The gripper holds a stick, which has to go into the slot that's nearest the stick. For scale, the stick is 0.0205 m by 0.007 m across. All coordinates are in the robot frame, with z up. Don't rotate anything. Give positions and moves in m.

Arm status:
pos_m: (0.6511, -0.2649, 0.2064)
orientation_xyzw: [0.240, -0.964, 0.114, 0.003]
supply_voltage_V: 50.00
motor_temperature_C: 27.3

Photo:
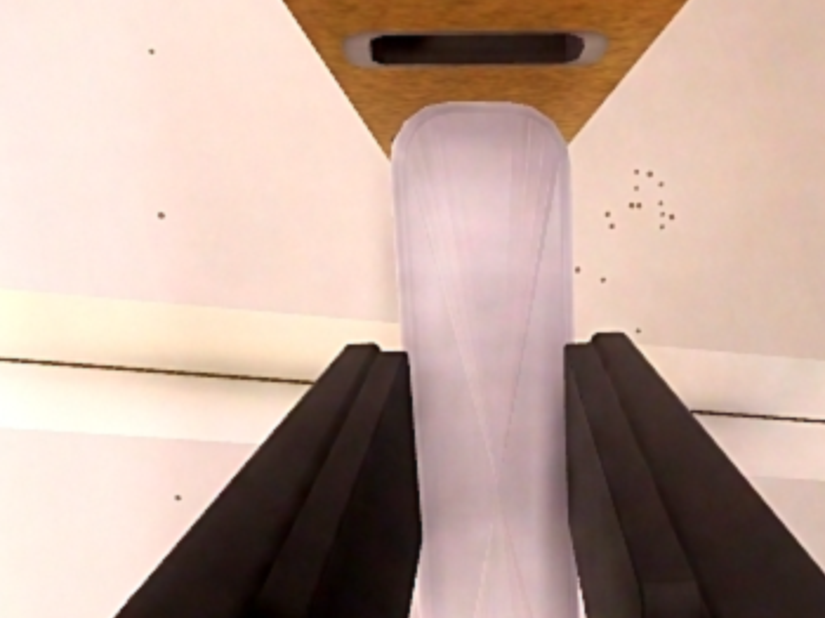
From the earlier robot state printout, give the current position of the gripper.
(0.6511, -0.2649, 0.2064)
